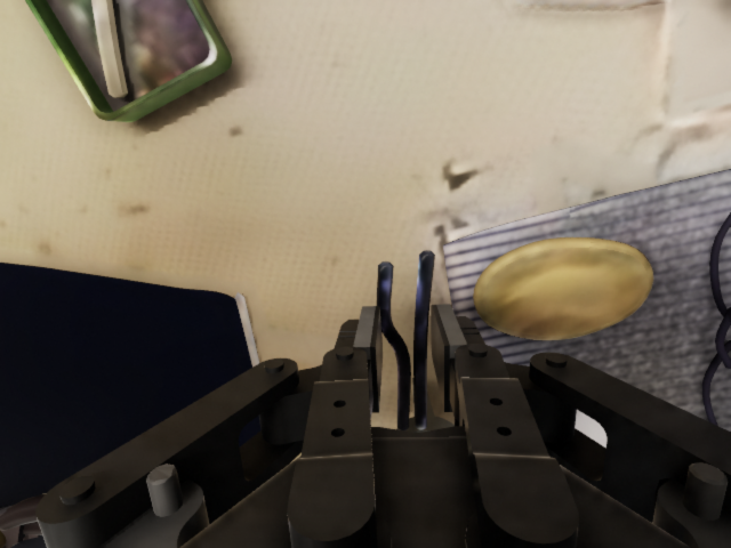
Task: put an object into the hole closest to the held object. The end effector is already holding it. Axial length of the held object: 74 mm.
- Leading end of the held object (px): [412, 429]
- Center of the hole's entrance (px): [428, 435]
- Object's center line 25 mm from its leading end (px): [413, 374]
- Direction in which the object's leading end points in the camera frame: [0.01, 0.96, 0.29]
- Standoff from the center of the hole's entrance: 1.6 mm
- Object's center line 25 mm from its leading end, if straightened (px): [411, 374]
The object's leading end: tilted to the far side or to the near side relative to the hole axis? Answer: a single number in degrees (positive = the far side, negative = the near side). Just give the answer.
-1
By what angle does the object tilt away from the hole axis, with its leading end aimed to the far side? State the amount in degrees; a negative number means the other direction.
-1
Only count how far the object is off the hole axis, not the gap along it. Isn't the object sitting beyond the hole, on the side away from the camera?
Yes
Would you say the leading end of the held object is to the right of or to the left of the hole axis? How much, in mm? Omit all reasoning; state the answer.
6.5 mm left
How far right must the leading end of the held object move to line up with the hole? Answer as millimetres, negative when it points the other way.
+6.5
